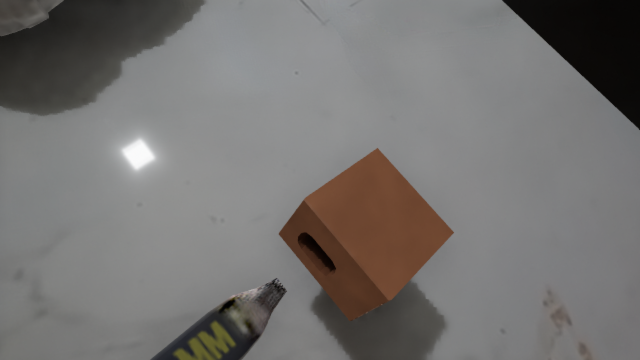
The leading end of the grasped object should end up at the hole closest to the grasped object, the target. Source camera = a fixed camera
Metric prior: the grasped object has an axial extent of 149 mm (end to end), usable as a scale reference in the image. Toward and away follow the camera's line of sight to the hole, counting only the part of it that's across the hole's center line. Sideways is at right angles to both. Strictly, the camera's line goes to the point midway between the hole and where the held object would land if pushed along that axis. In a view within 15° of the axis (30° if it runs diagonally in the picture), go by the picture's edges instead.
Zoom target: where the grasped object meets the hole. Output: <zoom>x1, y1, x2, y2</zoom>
<zoom>140, 120, 380, 360</zoom>
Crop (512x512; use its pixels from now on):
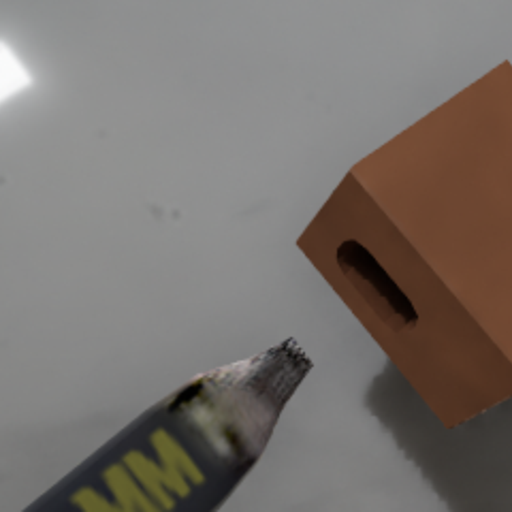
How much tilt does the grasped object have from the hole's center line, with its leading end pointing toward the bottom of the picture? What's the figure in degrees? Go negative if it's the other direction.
-1
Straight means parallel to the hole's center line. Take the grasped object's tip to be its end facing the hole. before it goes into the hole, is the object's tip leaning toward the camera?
yes
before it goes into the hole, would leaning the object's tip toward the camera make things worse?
yes
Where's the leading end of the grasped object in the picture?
[301, 351]
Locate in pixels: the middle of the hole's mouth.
[375, 287]
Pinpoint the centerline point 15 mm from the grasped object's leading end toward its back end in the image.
[206, 433]
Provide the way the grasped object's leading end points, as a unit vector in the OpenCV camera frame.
[0.67, -0.49, 0.56]
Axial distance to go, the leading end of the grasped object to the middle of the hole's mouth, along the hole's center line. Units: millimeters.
14.0 mm
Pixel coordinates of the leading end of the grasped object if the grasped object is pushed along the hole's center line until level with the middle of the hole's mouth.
[378, 288]
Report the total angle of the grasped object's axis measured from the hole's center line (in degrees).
2
